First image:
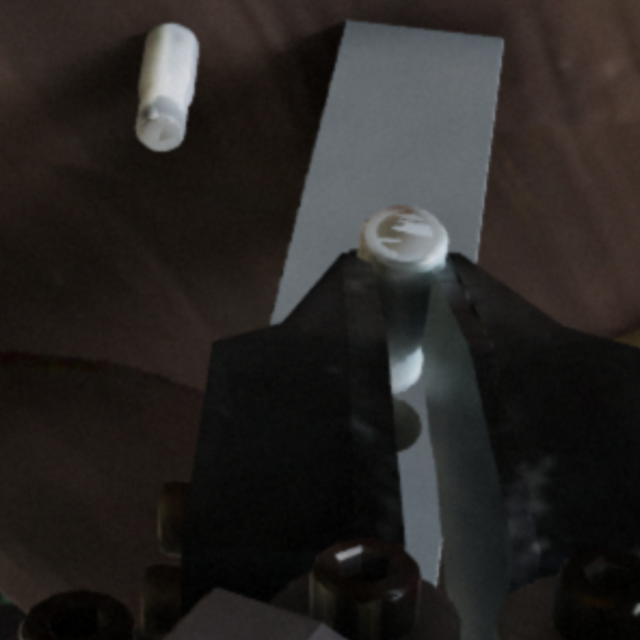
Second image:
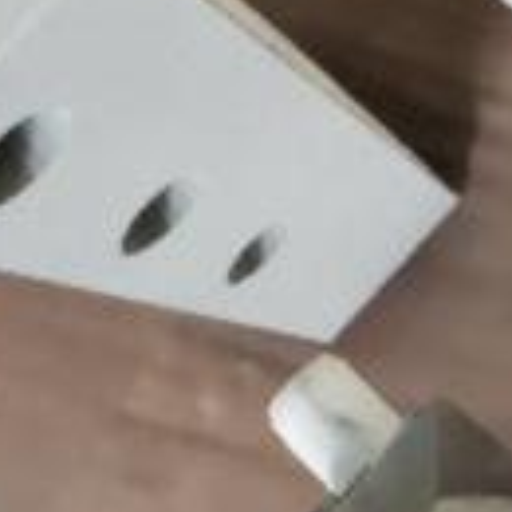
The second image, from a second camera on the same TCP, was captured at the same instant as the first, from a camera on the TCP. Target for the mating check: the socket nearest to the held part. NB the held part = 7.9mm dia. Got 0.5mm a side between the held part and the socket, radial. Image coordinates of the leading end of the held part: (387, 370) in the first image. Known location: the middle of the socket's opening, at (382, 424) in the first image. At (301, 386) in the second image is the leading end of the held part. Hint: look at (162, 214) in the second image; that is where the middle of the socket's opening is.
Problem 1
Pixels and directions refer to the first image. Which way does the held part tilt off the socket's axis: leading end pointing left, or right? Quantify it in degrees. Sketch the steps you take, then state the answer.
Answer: Leading end at (387, 370)
10 mm back along its center line: (395, 303)
If it were straight, that would be at (395, 298)
The difference has a component of 0.7 px right
At about 10.62 px/mm, that's 0.7 / 10.62 = 0.1 mm
Its rear end leans asin(0.1 / 10) = 1° that way, so its leading end points left
Final answer: left, 1°
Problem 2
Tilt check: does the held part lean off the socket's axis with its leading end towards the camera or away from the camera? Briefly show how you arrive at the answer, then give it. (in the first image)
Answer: If it were straight, the held part would be seen about 43° from end-on
It's seen about 39° from end-on
Its rear end leans 43 - 39 = 4° towards the camera, so its leading end points away from the camera
Final answer: away
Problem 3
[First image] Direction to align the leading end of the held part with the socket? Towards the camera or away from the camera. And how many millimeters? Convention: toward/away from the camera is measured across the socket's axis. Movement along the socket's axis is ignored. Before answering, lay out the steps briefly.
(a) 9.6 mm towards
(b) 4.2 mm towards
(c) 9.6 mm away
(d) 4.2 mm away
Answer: The first image: leading end at (387, 370), socket at (382, 424)
The second image: leading end at (301, 386), socket at (162, 214)
Let g be the gap along the axis, d the offset away from the first image's camera, and s the offset to the right in the first image
s ≈ -0.2 mm
In the first image it looks 5.4 mm out along the axis: 0.65 g + 0.76 d = 5.4
In the second image it looks 15.5 mm out along the axis: 0.95 g + 0.32 d + 0.06 s = 15.5
Solving: g = 19.6 mm, d = -9.6 mm
Final answer: c
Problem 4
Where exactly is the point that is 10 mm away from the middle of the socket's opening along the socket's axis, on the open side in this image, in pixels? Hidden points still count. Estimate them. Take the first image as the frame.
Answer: (389, 365)
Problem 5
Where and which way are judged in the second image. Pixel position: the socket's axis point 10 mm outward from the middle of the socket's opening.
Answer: (247, 300)
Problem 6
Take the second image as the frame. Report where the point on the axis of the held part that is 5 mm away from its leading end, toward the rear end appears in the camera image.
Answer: (349, 437)
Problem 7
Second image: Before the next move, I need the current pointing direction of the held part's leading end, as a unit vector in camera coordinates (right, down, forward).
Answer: [-0.66, -0.62, 0.43]
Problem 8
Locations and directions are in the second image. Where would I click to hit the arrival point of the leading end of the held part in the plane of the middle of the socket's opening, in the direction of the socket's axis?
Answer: (117, 199)
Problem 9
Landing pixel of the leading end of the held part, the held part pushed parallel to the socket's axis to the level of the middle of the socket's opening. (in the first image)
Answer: (373, 490)
